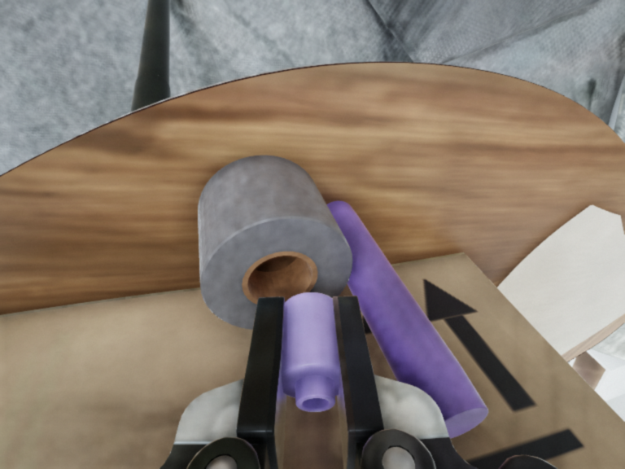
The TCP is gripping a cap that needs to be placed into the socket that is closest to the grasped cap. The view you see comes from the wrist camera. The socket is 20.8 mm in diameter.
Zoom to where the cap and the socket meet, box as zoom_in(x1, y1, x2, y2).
zoom_in(120, 160, 400, 440)
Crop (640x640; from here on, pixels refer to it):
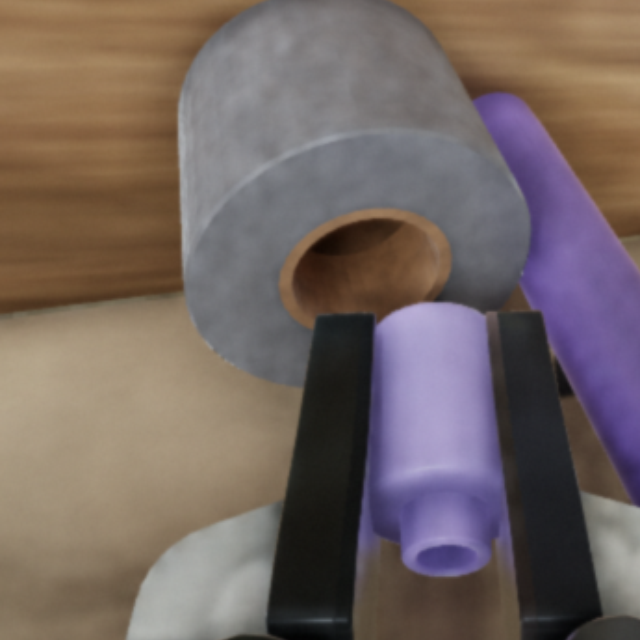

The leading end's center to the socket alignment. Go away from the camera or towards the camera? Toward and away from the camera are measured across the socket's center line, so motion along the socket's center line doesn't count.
away

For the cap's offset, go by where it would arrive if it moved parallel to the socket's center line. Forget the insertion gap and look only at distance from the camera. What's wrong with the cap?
Too close to the camera.

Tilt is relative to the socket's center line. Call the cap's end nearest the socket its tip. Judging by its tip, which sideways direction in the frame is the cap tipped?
Right

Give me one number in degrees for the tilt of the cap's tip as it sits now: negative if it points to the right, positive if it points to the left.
-13.9°

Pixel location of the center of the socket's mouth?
(367, 276)

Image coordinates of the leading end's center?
(434, 340)

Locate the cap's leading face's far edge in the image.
(445, 377)

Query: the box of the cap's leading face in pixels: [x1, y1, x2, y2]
[369, 298, 499, 378]

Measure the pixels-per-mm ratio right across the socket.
7.3

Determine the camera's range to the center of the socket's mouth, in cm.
11.2 cm

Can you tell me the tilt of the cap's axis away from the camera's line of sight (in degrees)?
53.8

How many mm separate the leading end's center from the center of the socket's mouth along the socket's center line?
16.2 mm
